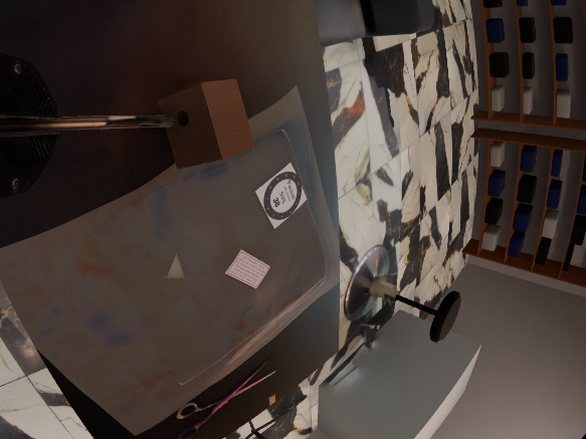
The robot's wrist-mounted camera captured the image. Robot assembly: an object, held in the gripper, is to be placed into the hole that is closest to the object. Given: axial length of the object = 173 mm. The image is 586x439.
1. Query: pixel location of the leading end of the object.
(171, 120)

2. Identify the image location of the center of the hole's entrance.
(182, 118)

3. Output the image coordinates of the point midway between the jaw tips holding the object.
(38, 125)

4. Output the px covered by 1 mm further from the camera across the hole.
1.1

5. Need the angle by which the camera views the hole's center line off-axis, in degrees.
42

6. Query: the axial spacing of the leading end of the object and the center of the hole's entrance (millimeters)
8.4

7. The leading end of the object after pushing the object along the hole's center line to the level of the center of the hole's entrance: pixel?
(180, 119)

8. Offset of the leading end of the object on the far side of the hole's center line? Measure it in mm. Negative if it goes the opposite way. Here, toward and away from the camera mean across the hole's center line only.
2.6

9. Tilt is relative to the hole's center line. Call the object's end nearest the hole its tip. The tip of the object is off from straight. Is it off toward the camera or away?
toward

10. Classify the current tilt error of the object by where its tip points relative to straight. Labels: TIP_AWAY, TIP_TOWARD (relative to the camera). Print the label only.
TIP_TOWARD

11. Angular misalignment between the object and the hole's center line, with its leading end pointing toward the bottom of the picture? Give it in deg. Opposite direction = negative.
9
